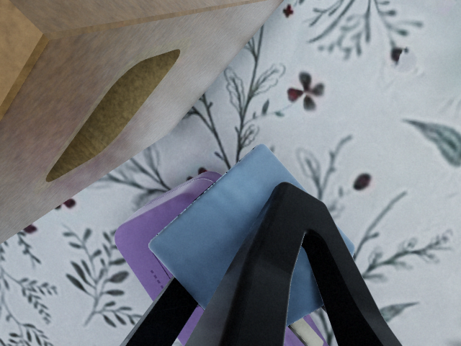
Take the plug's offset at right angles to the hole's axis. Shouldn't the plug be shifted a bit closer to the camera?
Yes
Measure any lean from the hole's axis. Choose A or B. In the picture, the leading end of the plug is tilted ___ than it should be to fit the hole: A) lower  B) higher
B
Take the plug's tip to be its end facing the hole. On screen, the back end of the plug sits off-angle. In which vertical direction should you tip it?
Up
